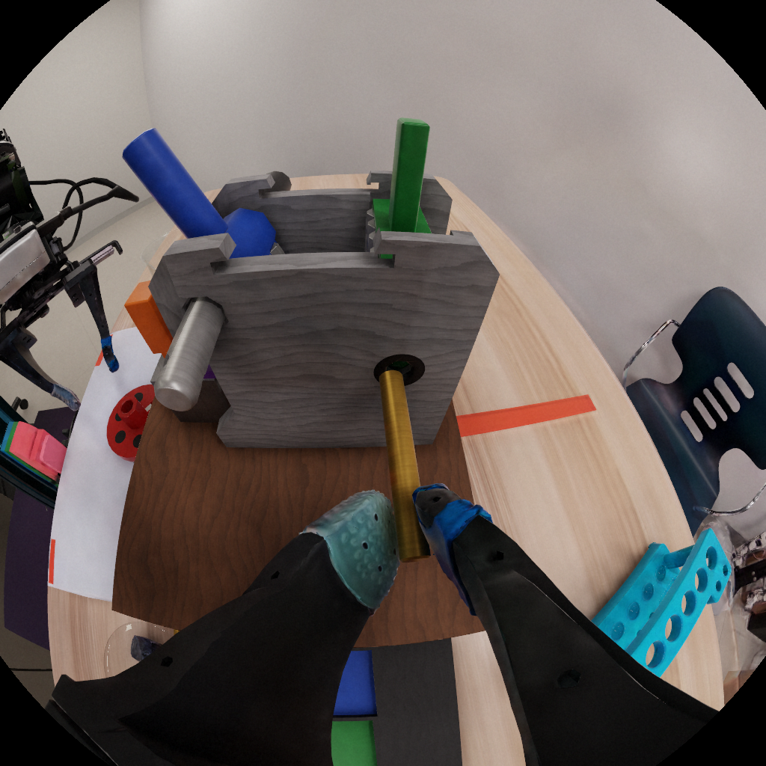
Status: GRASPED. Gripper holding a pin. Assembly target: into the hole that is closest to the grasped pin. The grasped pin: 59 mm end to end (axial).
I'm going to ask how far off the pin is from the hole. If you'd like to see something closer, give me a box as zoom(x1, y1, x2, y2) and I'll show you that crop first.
zoom(340, 320, 470, 450)
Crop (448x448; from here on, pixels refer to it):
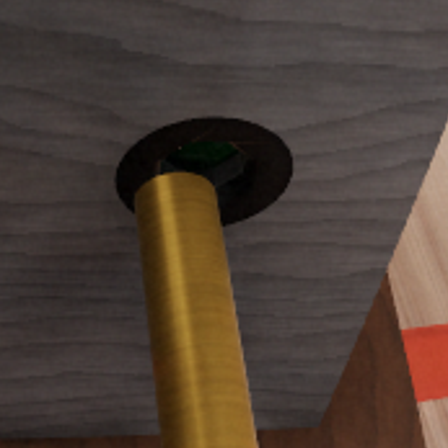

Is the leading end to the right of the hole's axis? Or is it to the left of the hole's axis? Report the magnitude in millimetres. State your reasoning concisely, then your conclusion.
Leading end at [174, 194], hole at [205, 175]
Gap along the axis ≈ 3.4 mm
Pushed straight in, it lands at [172, 166]
Its miss has a component of 32.2 px to the left
Scale that way ≈ 10.03 px/mm
Offset = 32.2 / 10.03 = 3.2 mm
Answer: left, 3.2 mm

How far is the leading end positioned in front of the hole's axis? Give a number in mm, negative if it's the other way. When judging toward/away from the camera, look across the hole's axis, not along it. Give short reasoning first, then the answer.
Leading end at [174, 194], hole at [205, 175]
Gap along the axis ≈ 3.4 mm
Pushed straight in, it lands at [172, 166]
Its miss has a component of 11.5 px toward the viewer
Scale that way ≈ 6.22 px/mm
Offset = 11.5 / 6.22 = 1.8 mm
Answer: 1.8

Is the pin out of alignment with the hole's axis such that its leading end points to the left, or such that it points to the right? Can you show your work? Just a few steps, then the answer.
Leading end at [174, 194]
20 mm back along its center line: [198, 371]
If it were straight, that would be at [189, 374]
The difference has a component of 9.7 px to the right
At about 11.48 px/mm, that's 9.7 / 11.48 = 0.8 mm
Its rear end leans asin(0.8 / 20) = 2° that way, so its leading end points to the left
Answer: left

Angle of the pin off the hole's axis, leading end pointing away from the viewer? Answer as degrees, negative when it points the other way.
1

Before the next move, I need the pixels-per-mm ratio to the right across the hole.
10.0

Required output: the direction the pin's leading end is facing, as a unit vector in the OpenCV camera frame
[-0.09, -0.79, 0.61]
